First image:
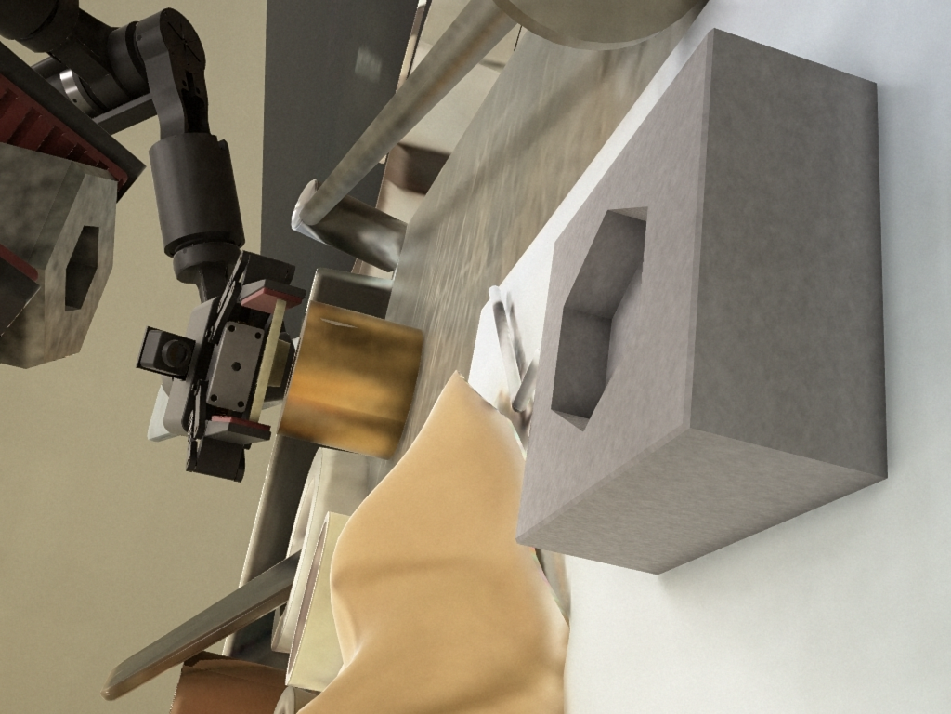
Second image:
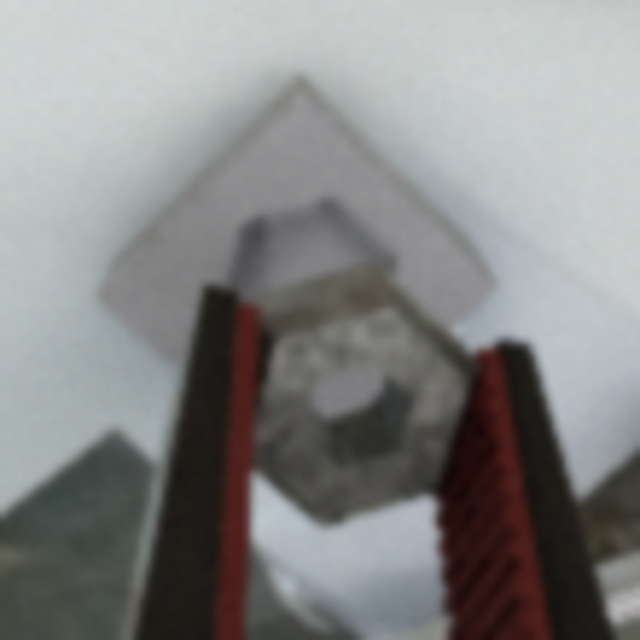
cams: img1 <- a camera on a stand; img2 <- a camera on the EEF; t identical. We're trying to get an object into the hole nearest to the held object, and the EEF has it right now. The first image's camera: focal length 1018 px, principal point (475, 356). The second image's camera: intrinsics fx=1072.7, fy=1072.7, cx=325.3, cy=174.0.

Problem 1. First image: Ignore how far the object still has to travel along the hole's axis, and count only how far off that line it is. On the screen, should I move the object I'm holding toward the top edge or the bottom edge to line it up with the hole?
top
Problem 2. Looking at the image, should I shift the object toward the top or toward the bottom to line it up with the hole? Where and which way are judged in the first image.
Shift it toward the top of the image.
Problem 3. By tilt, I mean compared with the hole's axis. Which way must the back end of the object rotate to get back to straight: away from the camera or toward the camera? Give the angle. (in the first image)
Toward the camera, 6°
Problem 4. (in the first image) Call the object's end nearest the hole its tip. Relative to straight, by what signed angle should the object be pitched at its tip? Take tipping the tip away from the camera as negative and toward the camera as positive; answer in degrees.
-6°
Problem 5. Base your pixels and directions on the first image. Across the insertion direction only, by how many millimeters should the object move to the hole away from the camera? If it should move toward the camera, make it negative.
-6.9 mm
